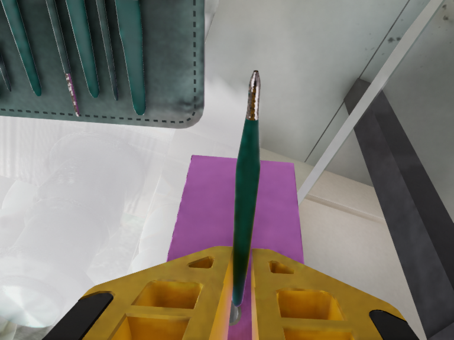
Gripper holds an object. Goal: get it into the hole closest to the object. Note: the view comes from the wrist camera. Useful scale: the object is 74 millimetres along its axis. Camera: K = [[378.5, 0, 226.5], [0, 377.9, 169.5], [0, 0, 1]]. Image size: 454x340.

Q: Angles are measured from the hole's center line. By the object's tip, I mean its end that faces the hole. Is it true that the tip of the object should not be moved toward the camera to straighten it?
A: No
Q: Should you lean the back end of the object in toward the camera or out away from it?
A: away
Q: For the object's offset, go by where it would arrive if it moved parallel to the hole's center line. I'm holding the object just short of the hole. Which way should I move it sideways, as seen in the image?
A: Left.
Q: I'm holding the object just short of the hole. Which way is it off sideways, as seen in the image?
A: Right.
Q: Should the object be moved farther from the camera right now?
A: Yes
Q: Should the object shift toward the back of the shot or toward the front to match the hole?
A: Toward the back
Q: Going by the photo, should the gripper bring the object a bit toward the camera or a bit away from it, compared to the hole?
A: A bit away from the camera, 2 mm.
